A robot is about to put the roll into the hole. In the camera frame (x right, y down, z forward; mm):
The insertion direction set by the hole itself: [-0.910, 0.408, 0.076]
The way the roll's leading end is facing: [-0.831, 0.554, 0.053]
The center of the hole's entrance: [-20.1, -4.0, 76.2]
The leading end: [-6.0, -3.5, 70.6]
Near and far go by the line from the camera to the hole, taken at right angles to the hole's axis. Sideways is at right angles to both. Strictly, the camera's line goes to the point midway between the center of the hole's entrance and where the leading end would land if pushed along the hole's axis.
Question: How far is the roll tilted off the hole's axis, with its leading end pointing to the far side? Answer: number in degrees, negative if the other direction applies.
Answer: -2.4
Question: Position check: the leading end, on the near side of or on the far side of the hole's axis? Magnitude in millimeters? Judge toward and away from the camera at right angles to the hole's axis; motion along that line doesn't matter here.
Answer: 5.3 mm to the near side
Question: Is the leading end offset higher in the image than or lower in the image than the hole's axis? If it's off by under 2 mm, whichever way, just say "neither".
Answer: Lower
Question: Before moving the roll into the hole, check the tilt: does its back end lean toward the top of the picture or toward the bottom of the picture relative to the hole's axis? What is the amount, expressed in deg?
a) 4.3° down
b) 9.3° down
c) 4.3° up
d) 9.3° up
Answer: d
